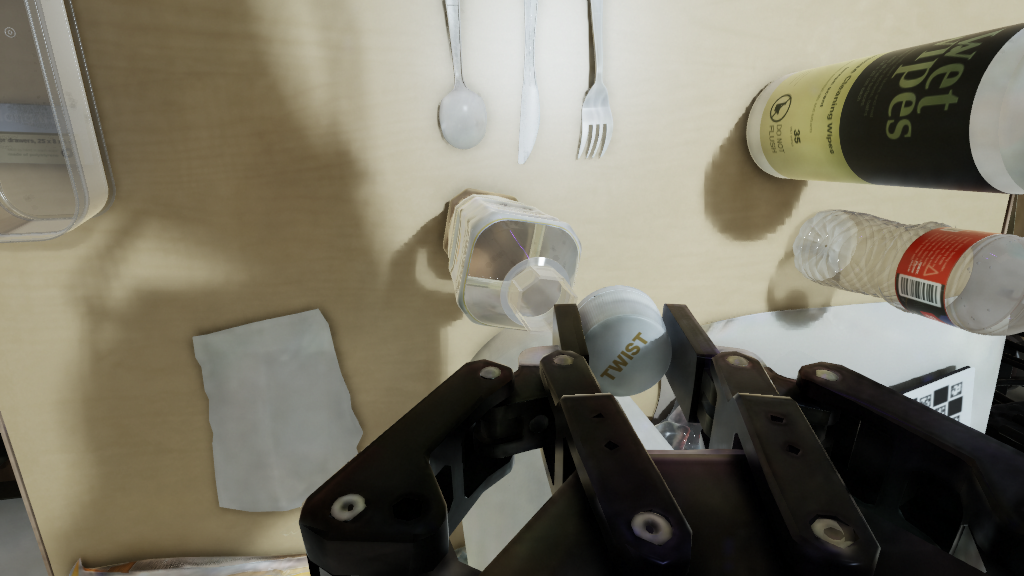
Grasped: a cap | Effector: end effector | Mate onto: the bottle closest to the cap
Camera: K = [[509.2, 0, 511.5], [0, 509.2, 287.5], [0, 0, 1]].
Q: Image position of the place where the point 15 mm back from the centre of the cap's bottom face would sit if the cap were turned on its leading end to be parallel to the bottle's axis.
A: (630, 342)
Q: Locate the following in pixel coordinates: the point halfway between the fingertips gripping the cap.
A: (616, 330)
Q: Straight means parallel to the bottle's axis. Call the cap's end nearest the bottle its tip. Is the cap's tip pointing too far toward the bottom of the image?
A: No
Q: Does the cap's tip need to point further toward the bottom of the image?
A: Yes
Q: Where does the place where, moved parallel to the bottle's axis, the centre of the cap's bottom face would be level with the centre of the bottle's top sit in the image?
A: (583, 300)
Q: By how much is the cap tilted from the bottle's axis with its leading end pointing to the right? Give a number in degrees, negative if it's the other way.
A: 11
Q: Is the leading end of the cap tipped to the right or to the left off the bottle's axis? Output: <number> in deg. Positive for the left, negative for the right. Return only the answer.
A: -11
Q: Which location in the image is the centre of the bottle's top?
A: (546, 306)
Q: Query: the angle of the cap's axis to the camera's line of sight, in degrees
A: 27
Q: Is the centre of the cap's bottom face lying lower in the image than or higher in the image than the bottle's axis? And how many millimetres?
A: 1.8 mm higher
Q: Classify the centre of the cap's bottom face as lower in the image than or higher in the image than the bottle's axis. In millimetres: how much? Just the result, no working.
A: 1.8 mm higher
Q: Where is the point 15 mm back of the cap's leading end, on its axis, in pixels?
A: (621, 347)
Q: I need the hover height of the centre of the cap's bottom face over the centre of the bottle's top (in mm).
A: 33.5
